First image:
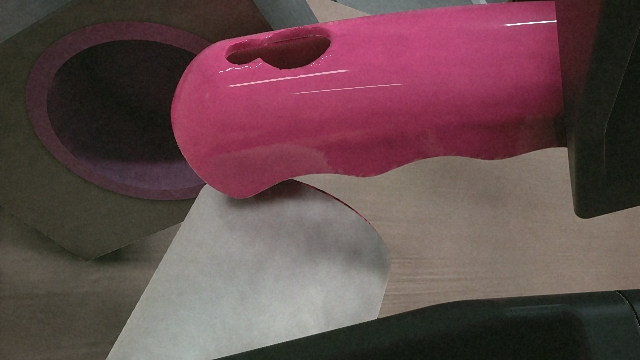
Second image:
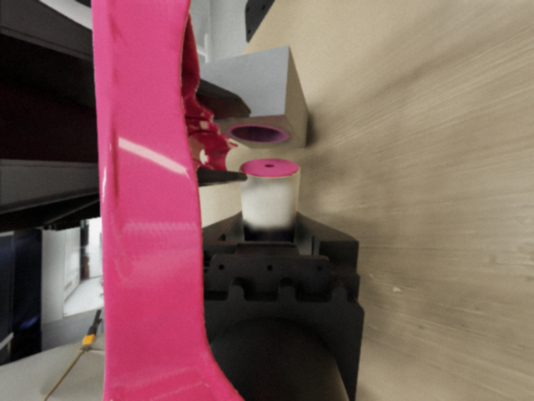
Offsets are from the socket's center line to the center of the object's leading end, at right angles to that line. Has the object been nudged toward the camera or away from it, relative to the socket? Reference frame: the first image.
Away from it
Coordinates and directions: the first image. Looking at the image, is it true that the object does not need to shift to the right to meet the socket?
Yes
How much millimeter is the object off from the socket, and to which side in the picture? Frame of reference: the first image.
32.9 mm to the right
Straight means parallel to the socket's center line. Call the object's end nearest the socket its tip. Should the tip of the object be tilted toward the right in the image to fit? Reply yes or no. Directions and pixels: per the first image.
no
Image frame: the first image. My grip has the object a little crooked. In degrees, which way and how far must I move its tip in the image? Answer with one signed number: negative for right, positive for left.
20.5°
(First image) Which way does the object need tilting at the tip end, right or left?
Left
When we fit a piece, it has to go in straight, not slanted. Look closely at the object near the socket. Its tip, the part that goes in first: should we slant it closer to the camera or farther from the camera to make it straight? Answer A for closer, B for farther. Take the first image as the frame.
B
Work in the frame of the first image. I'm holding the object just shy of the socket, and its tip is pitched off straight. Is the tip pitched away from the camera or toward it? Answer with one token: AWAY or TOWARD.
TOWARD
